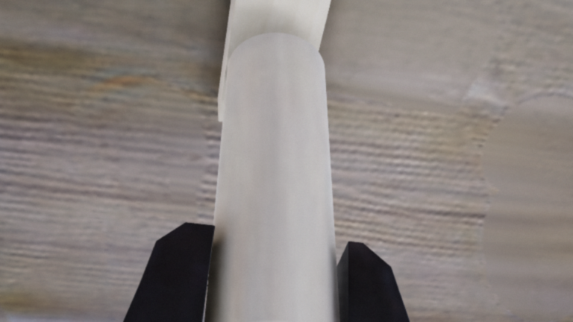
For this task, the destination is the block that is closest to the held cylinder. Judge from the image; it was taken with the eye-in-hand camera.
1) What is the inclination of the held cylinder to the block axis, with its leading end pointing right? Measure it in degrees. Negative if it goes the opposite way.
7
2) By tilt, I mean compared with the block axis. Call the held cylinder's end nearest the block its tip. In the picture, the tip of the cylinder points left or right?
right
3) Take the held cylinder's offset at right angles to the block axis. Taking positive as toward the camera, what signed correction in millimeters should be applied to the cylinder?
-3 mm
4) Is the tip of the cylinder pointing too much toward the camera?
Yes
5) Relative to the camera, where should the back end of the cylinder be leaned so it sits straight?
Toward the camera
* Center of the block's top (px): [273, 53]
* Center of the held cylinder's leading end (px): [276, 71]
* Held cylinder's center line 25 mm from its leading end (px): [274, 130]
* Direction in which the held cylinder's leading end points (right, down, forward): [0.00, -0.76, 0.65]
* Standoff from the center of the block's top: 15 mm
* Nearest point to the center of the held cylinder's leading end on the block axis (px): [277, 78]
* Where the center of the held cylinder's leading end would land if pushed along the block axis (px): [272, 46]
